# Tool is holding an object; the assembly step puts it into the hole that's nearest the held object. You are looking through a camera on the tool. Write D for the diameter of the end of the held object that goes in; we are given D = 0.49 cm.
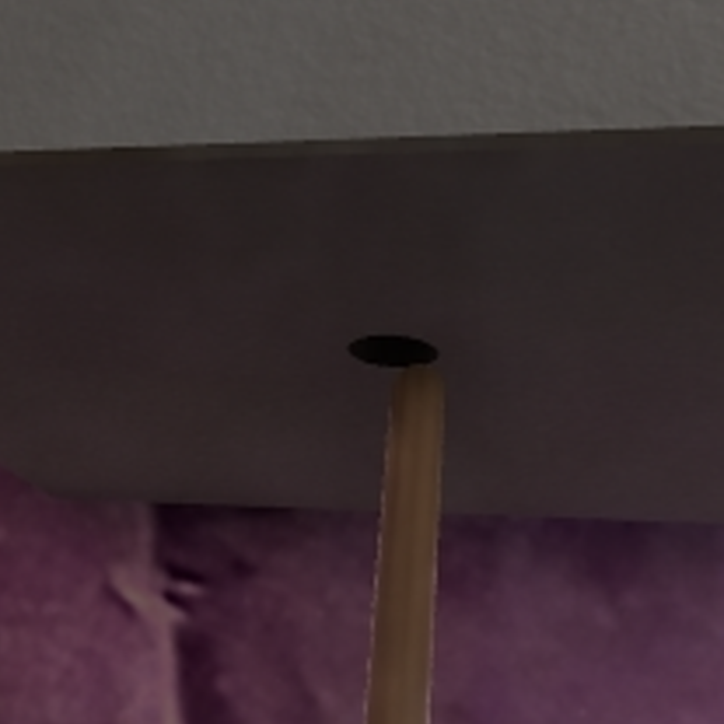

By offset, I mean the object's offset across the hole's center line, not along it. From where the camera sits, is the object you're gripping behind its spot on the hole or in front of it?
In front

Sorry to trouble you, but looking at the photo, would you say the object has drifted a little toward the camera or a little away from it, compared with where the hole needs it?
toward

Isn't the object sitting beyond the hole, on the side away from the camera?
No

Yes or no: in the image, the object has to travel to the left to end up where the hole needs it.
Yes

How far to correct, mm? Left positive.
2.2 mm
